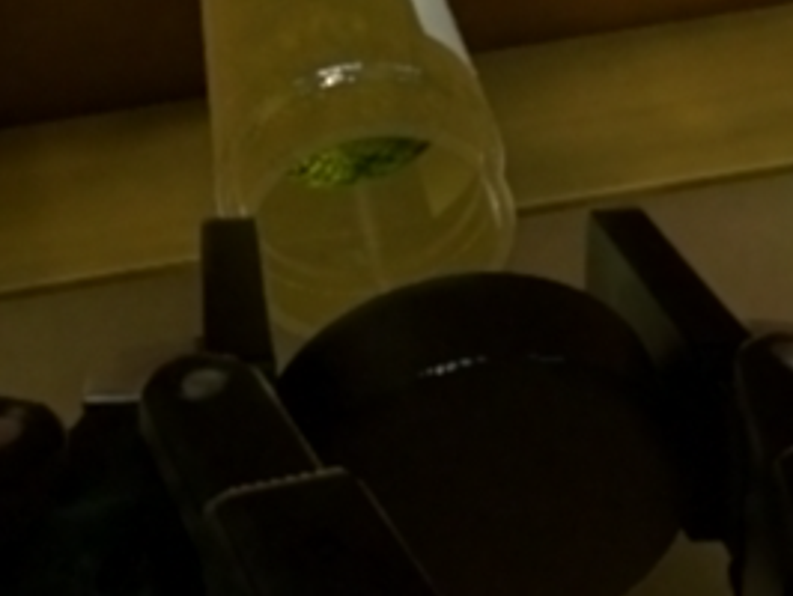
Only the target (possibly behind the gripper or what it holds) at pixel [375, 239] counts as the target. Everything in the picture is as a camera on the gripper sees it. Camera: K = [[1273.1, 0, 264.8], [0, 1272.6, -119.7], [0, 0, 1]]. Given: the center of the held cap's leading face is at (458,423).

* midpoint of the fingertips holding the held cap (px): (420,284)
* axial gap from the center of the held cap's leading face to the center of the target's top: 34 mm

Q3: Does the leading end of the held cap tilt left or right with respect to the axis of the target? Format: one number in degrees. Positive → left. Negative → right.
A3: 0
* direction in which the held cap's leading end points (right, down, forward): [-0.09, -0.43, 0.90]
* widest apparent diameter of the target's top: 285 px
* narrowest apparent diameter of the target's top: 219 px
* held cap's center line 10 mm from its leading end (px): (480,503)
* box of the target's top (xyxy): [232, 123, 515, 345]

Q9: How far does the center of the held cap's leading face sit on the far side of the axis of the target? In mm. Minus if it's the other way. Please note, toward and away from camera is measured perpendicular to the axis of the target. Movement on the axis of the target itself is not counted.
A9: -3

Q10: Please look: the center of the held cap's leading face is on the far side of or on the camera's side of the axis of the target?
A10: camera's side
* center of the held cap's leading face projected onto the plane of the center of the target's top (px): (401,215)
